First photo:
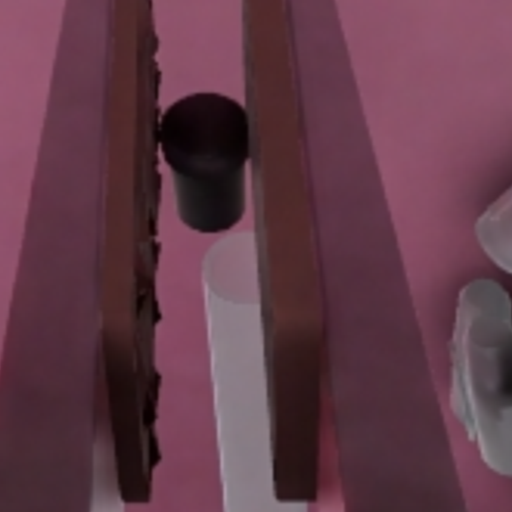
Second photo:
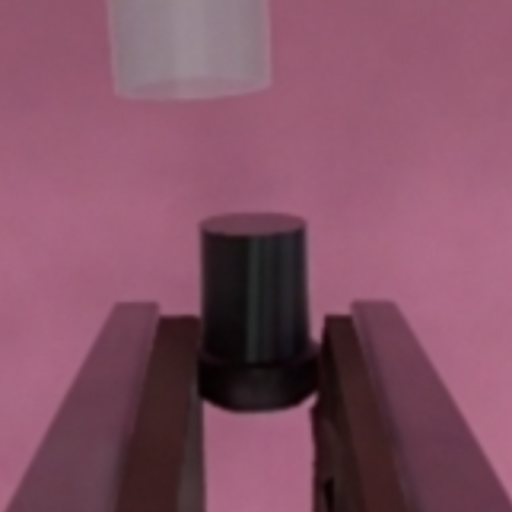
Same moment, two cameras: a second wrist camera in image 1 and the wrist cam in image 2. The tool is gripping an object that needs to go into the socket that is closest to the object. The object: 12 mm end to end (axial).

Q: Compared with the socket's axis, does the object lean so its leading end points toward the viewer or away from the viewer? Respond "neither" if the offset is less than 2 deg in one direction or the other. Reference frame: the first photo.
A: Away

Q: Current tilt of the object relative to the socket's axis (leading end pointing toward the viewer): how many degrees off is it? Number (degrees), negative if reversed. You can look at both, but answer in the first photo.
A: -4

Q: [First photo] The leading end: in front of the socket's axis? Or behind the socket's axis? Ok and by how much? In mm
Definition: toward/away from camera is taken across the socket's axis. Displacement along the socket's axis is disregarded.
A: 0 mm

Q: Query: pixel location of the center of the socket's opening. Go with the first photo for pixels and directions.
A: (248,267)

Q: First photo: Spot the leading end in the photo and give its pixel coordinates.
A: (210,203)

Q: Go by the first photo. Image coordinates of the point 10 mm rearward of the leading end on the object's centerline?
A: (205,133)

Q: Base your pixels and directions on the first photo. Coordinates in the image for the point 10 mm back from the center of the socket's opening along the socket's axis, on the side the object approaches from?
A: (243,196)

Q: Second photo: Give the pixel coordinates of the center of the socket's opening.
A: (192,86)

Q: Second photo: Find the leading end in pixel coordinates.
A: (252,222)

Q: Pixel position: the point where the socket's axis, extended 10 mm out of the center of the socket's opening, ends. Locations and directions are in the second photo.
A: (201,239)

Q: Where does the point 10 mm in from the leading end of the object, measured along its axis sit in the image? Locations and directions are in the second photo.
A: (256,368)

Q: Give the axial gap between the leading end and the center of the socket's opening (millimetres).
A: 9 mm

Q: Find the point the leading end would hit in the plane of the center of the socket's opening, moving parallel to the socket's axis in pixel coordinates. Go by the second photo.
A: (246,83)

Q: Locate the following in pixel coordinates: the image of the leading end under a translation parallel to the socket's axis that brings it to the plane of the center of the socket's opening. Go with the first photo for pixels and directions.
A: (216,267)
